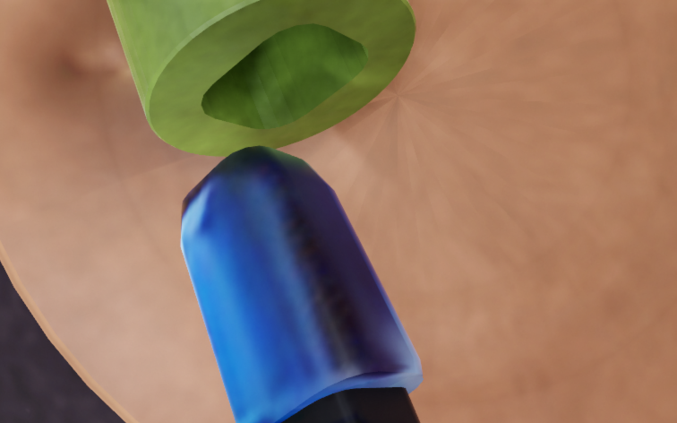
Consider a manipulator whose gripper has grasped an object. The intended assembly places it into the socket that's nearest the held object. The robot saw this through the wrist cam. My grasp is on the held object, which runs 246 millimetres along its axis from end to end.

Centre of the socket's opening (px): [286, 81]
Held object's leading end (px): [244, 181]
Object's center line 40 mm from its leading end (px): [329, 391]
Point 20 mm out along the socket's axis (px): [326, 176]
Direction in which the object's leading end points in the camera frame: [-0.38, -0.79, 0.49]
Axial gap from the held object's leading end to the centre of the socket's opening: 16 mm
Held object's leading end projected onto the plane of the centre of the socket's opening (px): [216, 107]
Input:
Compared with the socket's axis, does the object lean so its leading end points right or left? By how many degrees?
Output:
Left, 2°
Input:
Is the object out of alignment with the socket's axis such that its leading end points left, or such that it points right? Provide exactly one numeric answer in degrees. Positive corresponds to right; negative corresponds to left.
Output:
-2
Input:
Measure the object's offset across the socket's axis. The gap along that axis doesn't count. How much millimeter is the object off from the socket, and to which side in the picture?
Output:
14 mm to the left
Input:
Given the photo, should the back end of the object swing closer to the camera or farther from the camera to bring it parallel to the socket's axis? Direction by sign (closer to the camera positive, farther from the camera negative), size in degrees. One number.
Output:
-10
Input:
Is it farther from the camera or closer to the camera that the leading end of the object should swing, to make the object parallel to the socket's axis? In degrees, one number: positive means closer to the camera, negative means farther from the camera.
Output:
10
